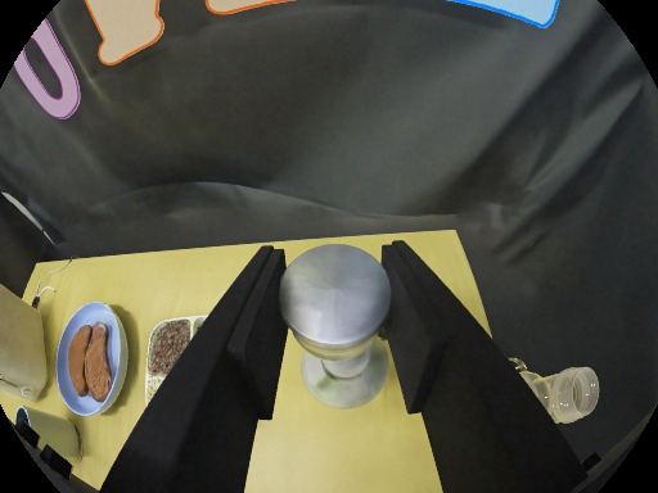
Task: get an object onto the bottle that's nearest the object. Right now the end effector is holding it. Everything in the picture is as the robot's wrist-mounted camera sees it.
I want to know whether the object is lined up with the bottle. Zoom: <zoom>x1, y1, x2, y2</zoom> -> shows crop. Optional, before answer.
<zoom>240, 240, 420, 420</zoom>
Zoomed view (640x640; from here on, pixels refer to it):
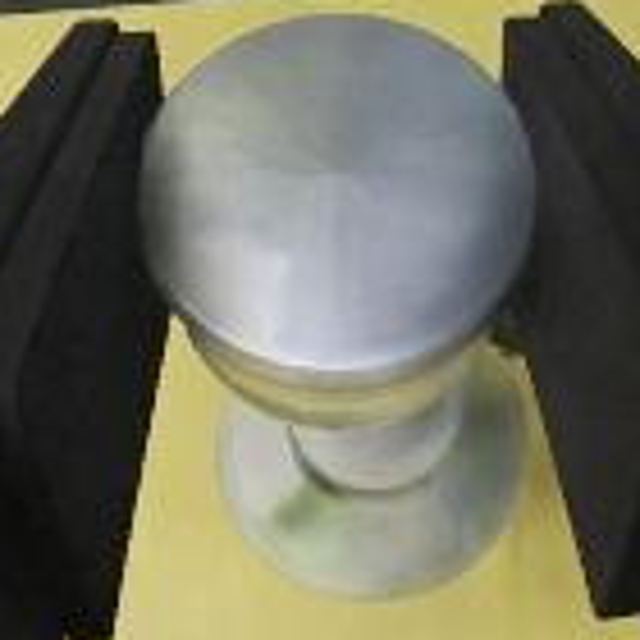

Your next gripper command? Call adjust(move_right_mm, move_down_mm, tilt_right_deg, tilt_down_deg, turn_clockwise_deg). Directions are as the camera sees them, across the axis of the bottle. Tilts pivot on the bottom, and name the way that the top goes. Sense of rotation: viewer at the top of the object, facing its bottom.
adjust(3.9, -1.9, -1, -1, 0)
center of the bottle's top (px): (376, 379)
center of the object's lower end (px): (339, 278)
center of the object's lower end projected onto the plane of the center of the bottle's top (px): (348, 392)
